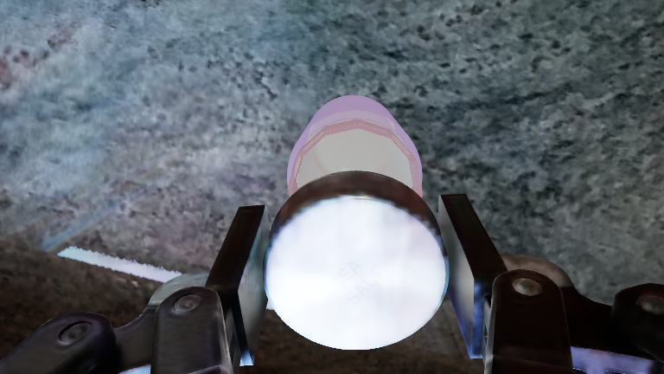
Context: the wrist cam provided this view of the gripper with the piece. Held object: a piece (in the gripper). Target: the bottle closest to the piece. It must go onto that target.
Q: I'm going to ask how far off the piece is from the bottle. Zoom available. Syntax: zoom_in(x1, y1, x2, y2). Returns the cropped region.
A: zoom_in(210, 64, 520, 374)
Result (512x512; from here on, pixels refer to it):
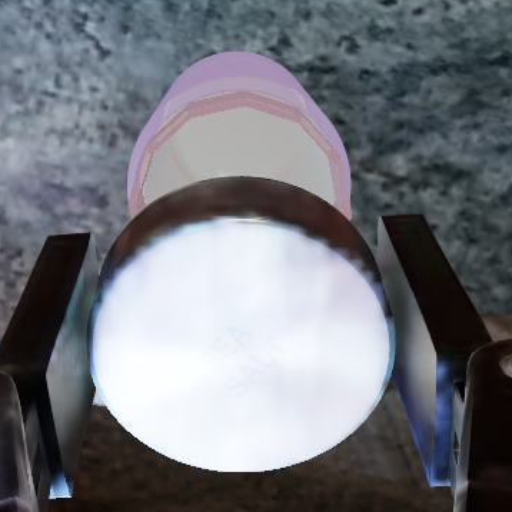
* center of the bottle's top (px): [239, 210]
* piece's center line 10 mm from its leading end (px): [239, 340]
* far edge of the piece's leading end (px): [243, 416]
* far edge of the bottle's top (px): [243, 313]
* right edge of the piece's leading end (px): [381, 300]
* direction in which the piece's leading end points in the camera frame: [0.03, -0.42, 0.91]
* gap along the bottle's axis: 15.0 mm
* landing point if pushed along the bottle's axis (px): [238, 272]
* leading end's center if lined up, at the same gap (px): [240, 235]
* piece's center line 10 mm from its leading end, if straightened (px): [239, 330]
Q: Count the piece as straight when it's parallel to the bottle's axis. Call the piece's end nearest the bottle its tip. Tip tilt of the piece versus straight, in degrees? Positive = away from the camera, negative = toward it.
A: -10.1°
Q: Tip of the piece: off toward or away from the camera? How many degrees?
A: Toward, 10.1°
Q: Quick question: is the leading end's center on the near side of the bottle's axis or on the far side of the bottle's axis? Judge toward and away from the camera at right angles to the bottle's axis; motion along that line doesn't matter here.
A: far side
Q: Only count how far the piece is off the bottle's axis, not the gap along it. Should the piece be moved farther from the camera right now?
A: No
